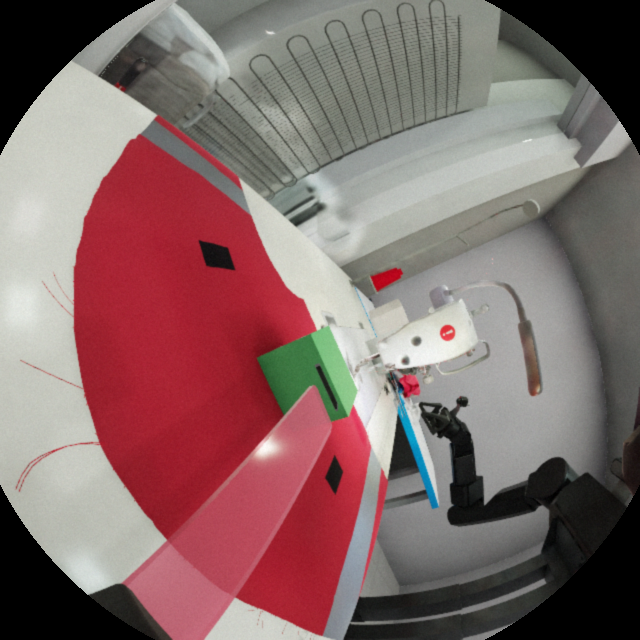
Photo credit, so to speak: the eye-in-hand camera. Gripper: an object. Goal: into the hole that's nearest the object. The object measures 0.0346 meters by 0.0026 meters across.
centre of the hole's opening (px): (327, 388)
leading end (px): (323, 407)
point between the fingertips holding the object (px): (159, 630)
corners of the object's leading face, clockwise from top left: (312, 385), (315, 384), (333, 427), (329, 427)
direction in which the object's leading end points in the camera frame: [0.30, -0.17, 0.94]
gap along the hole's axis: 28.5 mm
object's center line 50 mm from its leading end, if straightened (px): (294, 451)
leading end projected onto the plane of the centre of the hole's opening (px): (333, 391)
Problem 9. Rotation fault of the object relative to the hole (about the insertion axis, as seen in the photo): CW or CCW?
CW
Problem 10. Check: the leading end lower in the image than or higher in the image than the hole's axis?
lower
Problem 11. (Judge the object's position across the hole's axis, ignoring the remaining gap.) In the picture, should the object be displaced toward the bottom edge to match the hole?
No
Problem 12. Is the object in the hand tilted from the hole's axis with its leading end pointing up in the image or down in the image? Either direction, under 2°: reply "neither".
up
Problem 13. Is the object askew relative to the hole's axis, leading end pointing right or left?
right
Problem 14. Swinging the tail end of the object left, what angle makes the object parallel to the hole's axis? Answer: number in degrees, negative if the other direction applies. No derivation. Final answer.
-2
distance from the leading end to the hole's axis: 4.7 mm
